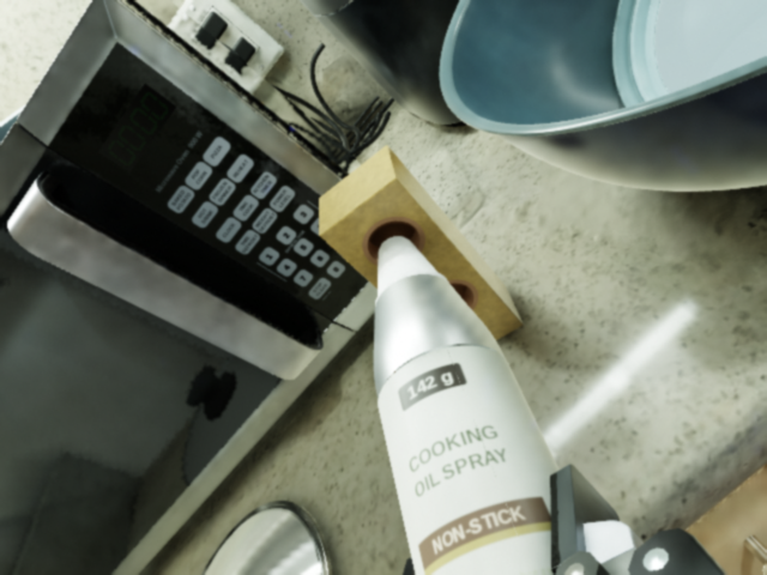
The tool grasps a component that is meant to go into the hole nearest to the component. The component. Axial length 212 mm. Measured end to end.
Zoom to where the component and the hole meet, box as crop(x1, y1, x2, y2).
crop(300, 170, 490, 360)
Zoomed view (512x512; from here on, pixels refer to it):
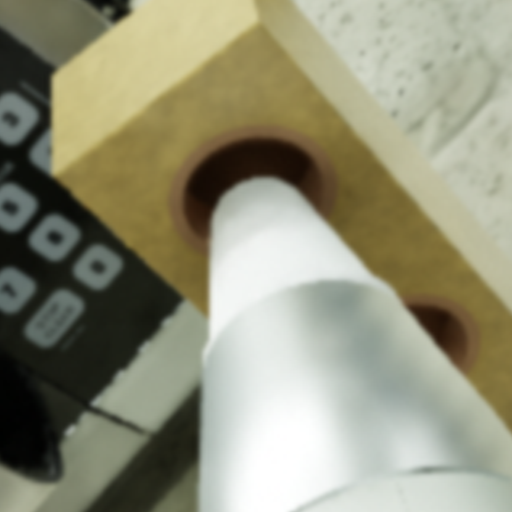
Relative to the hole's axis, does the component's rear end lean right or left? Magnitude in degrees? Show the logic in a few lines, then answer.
Leading end at (255, 207)
50 mm back along its center line: (319, 391)
If it were straight, that would be at (292, 380)
The difference has a component of 23.6 px right
At about 6.06 px/mm, that's 23.6 / 6.06 = 3.9 mm
Its rear end leans asin(3.9 / 50) = 4° that way, so its leading end points left
=> 4 degrees right
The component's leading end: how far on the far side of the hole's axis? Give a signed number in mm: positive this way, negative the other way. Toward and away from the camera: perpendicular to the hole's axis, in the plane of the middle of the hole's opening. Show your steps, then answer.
Leading end at (255, 207), hole at (253, 196)
Gap along the axis ≈ 3.2 mm
Pushed straight in, it lands at (253, 198)
Its miss has a component of 1.8 px away from the camera
Scale that way ≈ 4.24 px/mm
Offset = 1.8 / 4.24 = 0.4 mm
=> 0.4
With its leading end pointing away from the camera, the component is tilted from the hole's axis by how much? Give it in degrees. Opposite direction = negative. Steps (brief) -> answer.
If it were straight, the component would be seen about 35° from end-on
It's seen about 40° from end-on
Its rear end leans 40 - 35 = 5° away from the camera, so its leading end points towards the camera
=> -5
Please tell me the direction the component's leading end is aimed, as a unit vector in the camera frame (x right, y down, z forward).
[-0.19, -0.67, 0.72]
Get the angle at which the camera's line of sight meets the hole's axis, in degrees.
35
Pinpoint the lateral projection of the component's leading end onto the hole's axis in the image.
(255, 206)
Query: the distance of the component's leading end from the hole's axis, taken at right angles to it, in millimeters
0.4
